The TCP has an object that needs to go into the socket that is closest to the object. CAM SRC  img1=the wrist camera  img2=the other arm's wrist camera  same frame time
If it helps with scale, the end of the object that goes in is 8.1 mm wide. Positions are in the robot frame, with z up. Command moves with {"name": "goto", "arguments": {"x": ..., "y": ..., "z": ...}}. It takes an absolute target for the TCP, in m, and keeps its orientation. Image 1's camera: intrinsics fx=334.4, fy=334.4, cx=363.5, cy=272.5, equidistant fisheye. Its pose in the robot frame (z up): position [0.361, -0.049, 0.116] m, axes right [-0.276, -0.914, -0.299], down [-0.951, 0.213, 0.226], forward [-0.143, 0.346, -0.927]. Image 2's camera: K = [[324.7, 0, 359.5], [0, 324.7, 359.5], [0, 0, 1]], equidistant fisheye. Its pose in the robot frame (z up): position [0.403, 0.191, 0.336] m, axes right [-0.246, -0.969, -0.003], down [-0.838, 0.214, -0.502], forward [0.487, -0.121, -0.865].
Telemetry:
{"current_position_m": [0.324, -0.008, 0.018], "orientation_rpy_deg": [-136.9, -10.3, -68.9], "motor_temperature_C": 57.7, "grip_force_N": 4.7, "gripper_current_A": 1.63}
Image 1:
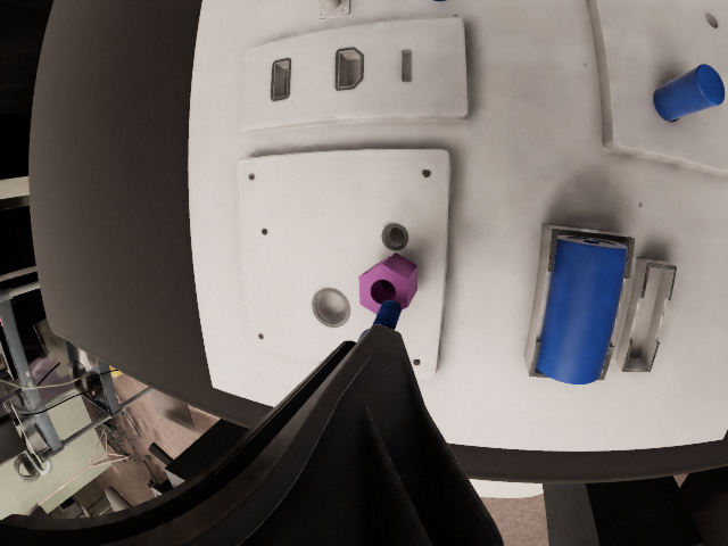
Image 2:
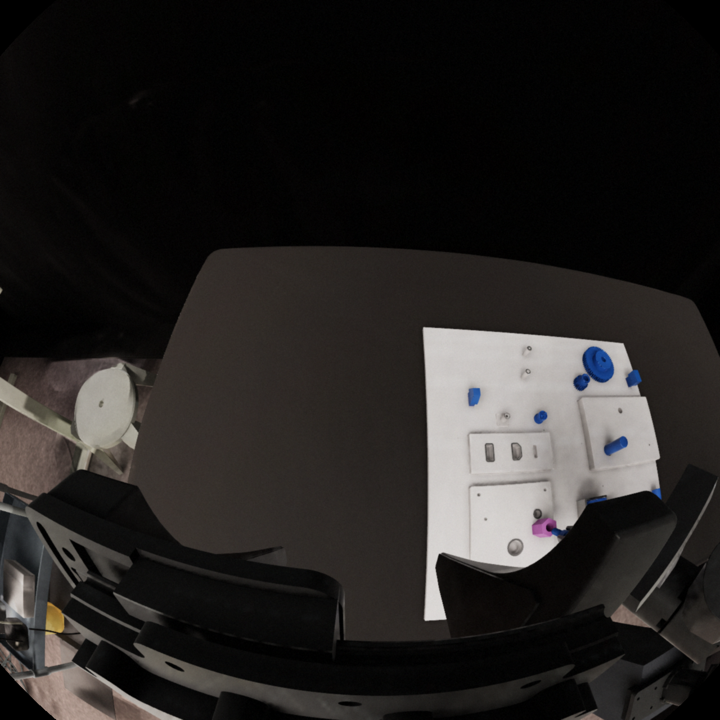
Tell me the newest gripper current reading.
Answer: 1.63 A
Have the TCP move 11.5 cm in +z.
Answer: {"name": "goto", "arguments": {"x": 0.324, "y": -0.008, "z": 0.133}}
